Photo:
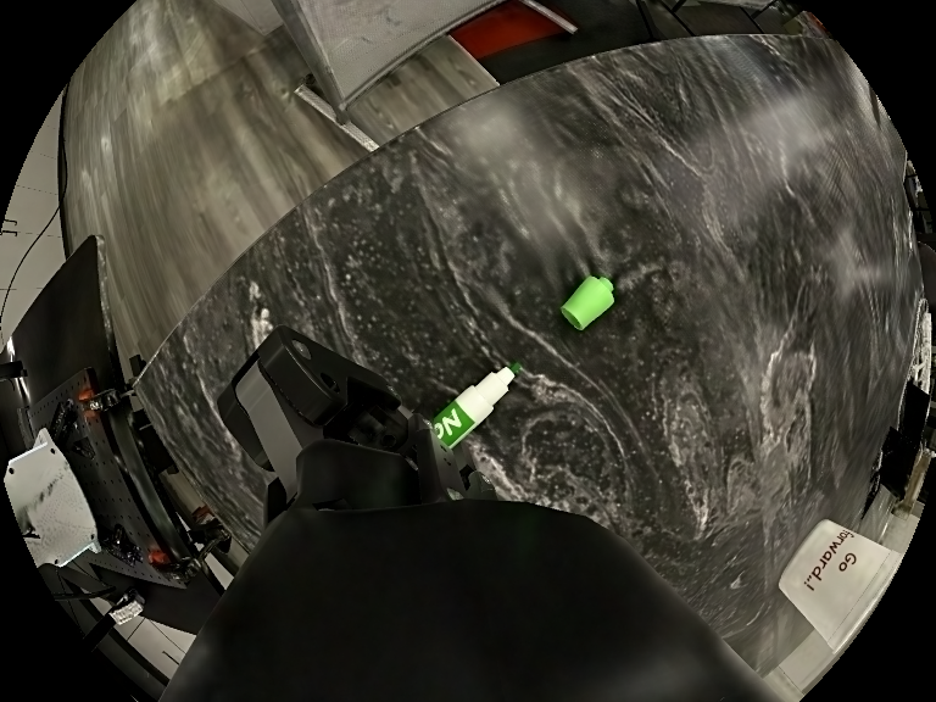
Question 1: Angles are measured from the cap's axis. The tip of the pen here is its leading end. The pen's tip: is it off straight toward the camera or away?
Away, by 5°.
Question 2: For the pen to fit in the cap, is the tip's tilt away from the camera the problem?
Yes
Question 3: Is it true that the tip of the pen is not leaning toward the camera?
Yes
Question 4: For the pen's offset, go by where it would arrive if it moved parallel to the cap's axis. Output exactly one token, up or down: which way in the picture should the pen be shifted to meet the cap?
down
